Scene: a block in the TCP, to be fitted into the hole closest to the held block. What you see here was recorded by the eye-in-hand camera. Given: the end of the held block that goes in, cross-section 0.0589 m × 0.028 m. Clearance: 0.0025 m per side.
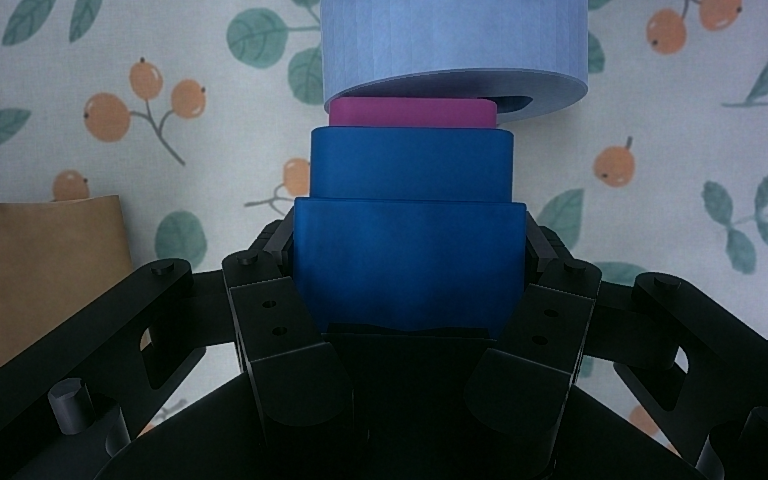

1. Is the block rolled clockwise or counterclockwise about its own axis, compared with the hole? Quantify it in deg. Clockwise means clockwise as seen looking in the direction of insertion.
Counterclockwise, 1°
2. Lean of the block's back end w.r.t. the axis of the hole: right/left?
Left
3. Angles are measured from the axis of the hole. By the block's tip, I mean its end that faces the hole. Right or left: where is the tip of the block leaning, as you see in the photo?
right
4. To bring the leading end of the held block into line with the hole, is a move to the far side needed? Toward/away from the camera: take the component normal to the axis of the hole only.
Yes
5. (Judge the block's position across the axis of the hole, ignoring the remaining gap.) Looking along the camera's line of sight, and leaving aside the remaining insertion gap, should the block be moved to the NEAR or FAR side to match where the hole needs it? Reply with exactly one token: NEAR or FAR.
FAR
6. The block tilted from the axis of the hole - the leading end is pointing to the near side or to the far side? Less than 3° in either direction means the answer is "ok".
Far side
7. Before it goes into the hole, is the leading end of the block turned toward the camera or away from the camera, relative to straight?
away
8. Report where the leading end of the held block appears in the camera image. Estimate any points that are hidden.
(412, 108)
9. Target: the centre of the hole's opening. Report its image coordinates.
(450, 107)
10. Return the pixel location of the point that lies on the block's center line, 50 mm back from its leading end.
(407, 245)
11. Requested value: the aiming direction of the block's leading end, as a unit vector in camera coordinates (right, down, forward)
[0.03, -1.00, 0.00]
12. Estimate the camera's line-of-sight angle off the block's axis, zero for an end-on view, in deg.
74°
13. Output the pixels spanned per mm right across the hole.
2.4
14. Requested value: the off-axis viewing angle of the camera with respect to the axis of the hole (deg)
78°
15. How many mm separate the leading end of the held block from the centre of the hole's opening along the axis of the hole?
5 mm
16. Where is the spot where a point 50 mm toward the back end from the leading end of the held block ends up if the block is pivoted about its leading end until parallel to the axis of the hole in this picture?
(416, 245)
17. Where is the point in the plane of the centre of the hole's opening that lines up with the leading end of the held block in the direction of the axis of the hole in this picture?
(411, 94)
